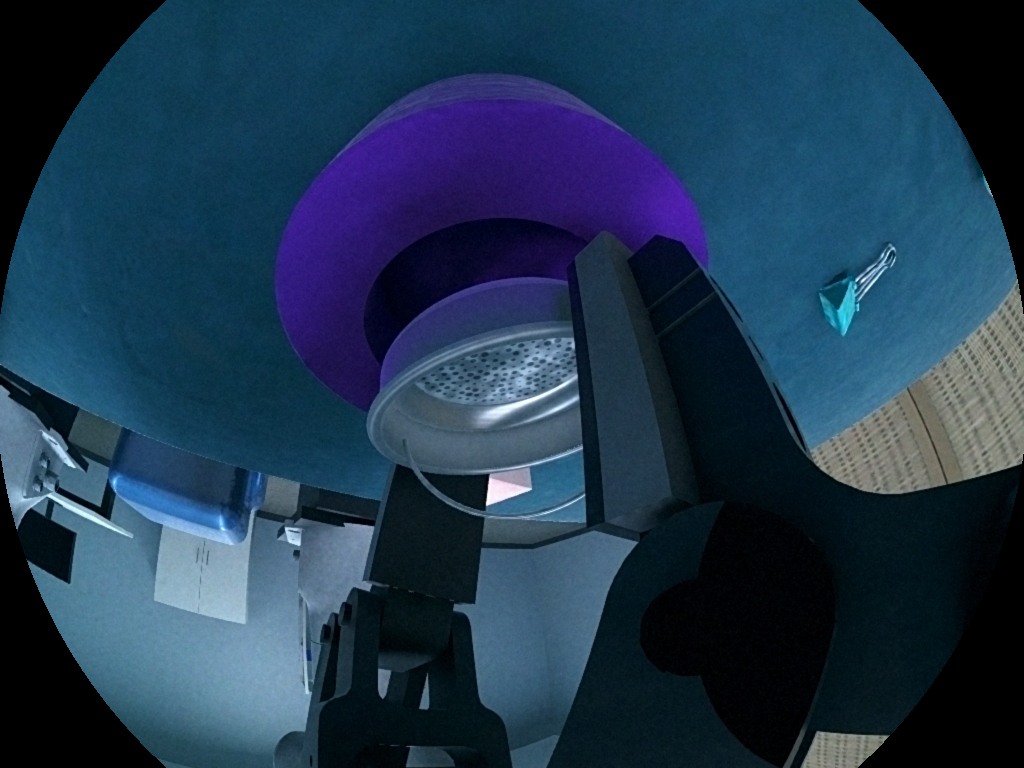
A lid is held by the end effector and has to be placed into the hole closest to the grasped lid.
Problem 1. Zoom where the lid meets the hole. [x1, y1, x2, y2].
[280, 130, 740, 590]
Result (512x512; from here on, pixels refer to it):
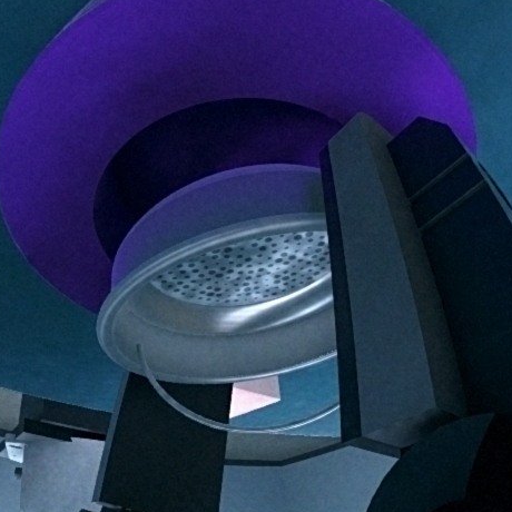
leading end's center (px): (251, 250)
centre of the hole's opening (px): (242, 230)
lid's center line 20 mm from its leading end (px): (276, 359)
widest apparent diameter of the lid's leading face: 245 px
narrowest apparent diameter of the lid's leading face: 145 px
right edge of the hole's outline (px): (383, 218)
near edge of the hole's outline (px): (228, 98)
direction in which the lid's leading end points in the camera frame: [-0.19, -0.85, 0.50]
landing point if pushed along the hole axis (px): (248, 228)
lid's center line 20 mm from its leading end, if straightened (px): (262, 357)
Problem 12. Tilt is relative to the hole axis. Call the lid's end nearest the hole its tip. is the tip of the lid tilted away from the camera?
no
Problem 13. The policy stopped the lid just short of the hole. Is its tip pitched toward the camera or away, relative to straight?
Its tip is pitched toward the camera.
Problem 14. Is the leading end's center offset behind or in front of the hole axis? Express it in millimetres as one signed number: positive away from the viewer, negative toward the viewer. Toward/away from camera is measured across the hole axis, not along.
-0.3
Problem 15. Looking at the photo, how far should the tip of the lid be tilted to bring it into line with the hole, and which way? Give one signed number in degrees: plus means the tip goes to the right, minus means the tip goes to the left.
5.6°
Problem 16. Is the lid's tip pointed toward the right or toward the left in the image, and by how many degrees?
Toward the left, 5.6°
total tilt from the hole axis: 7.3°
